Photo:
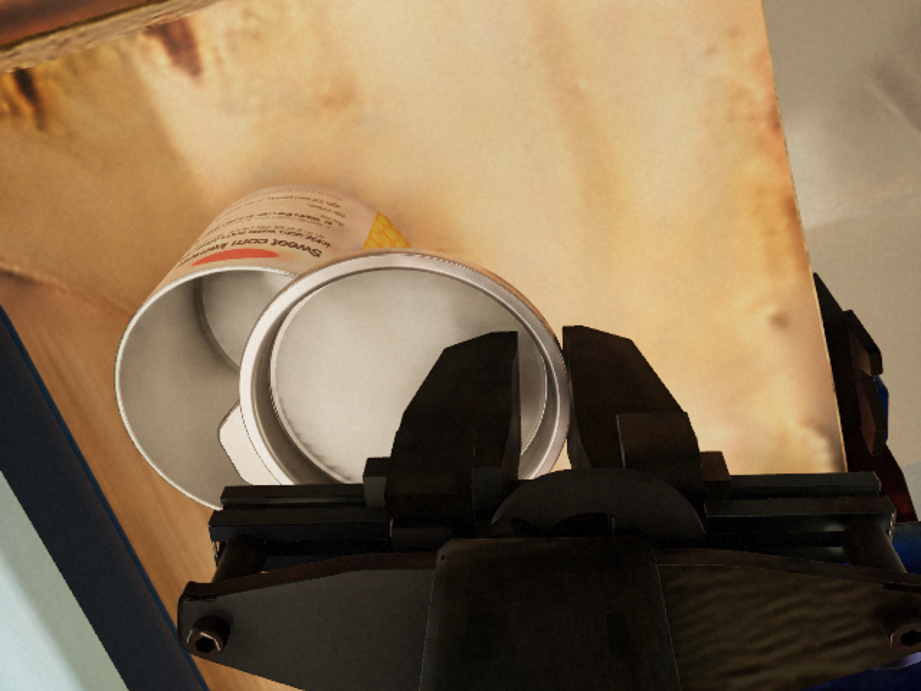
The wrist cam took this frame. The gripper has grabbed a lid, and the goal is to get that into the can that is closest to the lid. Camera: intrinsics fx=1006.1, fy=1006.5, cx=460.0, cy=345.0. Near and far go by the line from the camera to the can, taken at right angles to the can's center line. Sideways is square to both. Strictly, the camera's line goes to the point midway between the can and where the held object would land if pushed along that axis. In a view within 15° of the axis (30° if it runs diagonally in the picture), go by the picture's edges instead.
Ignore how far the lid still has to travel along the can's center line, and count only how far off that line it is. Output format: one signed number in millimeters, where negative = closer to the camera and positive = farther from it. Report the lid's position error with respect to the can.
-19

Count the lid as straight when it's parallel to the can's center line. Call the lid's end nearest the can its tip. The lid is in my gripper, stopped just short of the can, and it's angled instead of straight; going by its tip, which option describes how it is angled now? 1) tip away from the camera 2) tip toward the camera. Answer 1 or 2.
2

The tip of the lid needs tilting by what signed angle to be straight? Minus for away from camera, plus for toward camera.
-2°

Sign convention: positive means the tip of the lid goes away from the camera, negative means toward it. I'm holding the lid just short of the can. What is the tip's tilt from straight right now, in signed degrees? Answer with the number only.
-2

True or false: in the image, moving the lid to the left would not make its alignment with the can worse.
True

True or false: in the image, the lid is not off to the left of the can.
True
